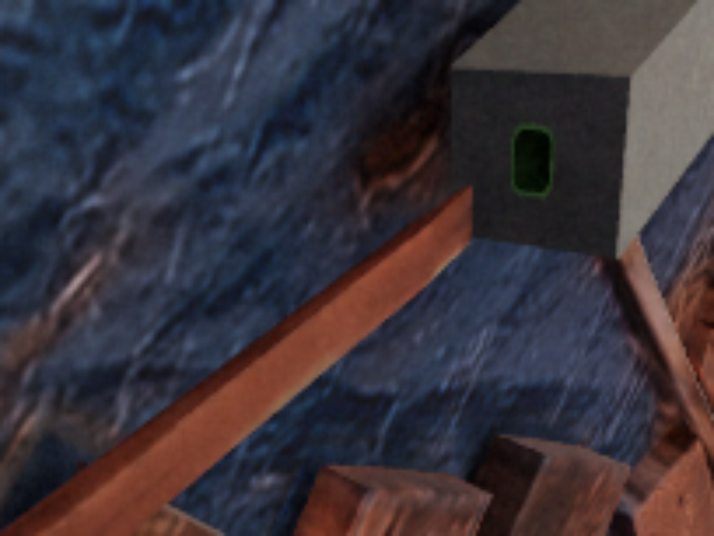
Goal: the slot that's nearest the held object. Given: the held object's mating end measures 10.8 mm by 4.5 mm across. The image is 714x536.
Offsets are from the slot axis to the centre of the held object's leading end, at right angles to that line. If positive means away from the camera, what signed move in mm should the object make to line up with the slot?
+3.2 mm
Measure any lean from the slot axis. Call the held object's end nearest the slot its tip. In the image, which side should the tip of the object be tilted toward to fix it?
Left
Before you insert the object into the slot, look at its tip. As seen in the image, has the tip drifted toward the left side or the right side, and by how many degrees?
The right side, 7 degrees
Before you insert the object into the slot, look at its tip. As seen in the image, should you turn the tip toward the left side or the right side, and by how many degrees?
The left side, 7 degrees
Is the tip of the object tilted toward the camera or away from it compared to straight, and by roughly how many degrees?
Toward the camera, 5°
